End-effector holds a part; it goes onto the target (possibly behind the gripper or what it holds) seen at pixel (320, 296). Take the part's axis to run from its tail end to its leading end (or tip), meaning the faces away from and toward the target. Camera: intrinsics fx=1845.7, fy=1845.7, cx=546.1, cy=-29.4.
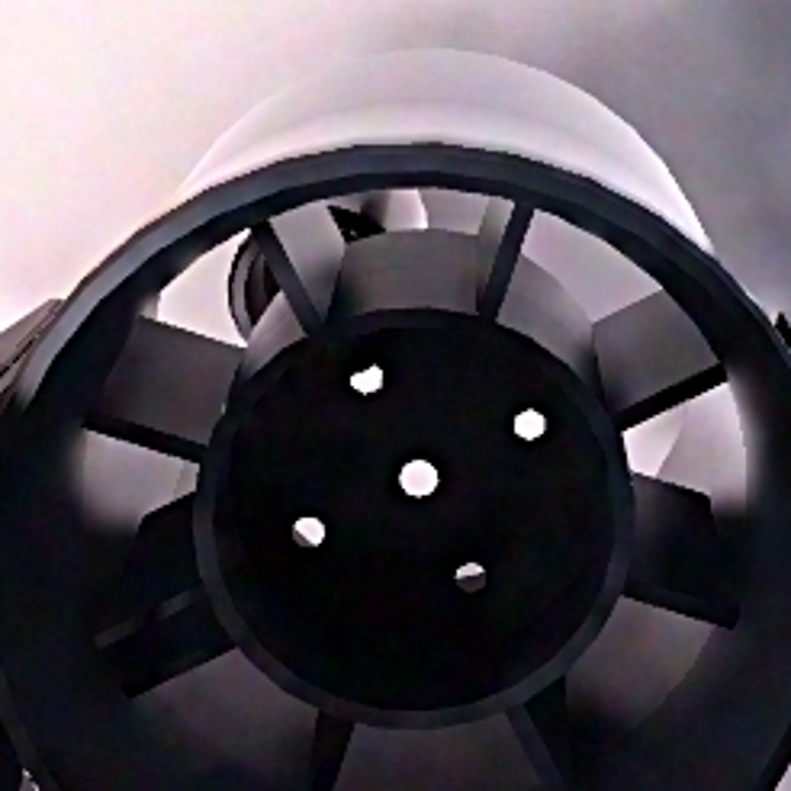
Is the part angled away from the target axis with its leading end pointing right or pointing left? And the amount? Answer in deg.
0.7° left

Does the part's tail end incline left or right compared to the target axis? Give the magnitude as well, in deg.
0.7° right

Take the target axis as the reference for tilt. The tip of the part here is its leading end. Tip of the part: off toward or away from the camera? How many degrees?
Away, 5.5°

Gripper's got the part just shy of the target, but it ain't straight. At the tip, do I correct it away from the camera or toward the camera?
Toward

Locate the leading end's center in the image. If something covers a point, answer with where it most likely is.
(431, 331)

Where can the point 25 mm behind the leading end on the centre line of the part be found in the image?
(422, 432)

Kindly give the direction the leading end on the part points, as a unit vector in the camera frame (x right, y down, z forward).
[-0.03, -0.12, 0.99]

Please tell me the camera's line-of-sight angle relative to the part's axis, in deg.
18.1

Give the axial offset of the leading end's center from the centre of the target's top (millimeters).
7.1

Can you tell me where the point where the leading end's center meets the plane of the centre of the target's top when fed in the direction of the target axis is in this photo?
(436, 301)
